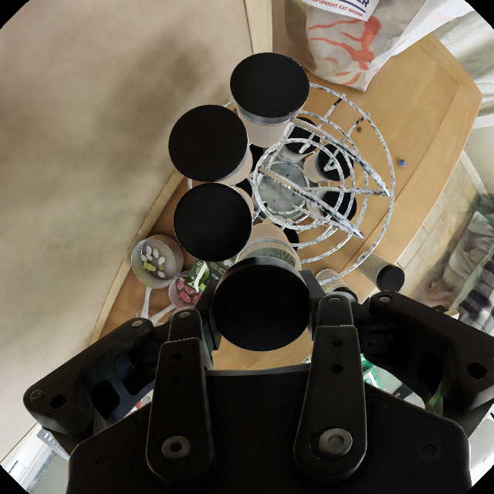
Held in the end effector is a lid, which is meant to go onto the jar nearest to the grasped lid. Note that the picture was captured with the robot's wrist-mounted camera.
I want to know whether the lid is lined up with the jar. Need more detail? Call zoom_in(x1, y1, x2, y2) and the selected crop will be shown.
zoom_in(190, 200, 360, 370)
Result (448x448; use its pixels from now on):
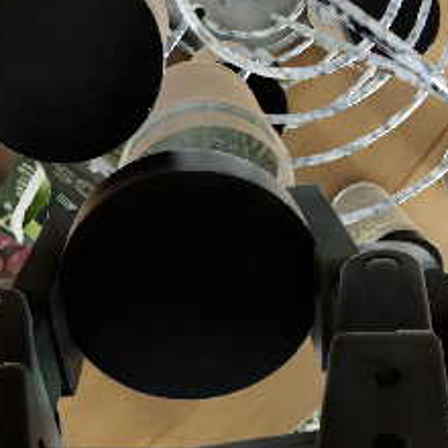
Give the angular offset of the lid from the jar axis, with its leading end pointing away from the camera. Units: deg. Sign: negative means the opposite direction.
-0.3
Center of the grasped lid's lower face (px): x=189, y=265
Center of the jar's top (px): x=205, y=191
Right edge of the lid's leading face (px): x=309, y=254
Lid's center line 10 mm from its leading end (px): x=190, y=292
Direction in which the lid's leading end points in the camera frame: [0.03, -0.24, 0.97]
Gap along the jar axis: 38 mm
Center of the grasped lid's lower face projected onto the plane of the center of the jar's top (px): x=187, y=192
